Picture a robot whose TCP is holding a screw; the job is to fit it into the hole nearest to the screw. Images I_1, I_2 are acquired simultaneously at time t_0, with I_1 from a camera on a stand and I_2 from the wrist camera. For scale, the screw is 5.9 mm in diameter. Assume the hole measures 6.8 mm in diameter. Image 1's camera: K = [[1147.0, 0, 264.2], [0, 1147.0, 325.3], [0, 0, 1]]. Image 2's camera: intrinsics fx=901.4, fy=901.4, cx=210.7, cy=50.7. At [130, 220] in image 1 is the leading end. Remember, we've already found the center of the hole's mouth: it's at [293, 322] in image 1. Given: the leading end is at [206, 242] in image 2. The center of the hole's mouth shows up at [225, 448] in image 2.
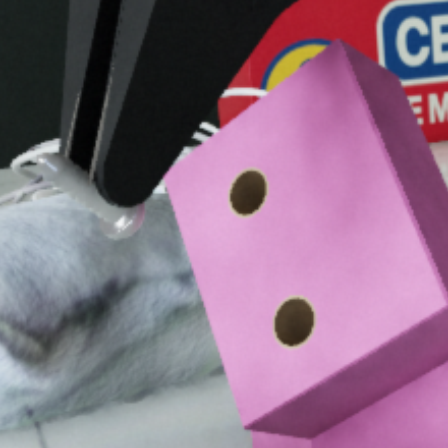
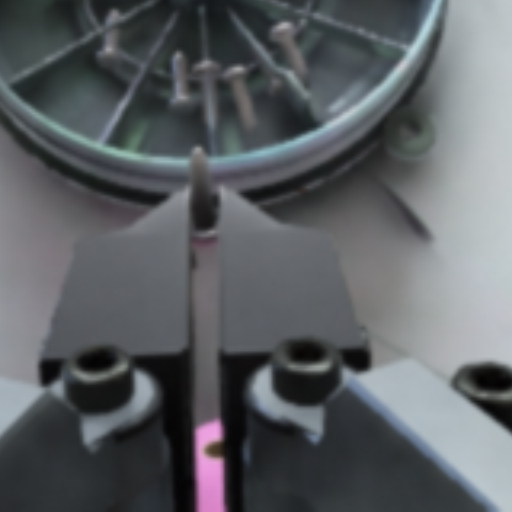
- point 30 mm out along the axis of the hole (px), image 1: [146, 279]
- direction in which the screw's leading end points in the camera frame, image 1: [0.55, 0.37, 0.75]
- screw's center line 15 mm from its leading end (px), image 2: [197, 149]
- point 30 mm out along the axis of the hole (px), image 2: [209, 262]
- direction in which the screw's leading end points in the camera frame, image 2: [0.08, 0.97, 0.22]
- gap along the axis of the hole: 34.5 mm
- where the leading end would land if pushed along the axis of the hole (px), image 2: [225, 466]
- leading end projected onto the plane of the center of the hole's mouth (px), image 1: [302, 278]
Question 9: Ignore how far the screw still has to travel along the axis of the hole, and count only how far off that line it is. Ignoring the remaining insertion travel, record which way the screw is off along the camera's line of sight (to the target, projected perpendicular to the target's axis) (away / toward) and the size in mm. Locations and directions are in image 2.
Toward, 6.2 mm
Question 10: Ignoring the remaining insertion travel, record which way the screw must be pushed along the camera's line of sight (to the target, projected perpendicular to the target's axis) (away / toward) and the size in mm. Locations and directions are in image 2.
Away, 6.2 mm
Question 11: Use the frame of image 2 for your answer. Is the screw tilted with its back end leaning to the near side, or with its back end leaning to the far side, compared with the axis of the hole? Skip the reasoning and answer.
near side
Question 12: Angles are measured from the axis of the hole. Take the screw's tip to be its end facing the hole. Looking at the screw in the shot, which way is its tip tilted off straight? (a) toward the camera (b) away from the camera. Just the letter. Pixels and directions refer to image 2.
b
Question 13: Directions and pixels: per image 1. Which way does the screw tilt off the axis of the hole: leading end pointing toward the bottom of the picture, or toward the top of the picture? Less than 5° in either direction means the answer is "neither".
down
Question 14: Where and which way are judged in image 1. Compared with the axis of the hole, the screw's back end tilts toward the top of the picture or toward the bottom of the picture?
up
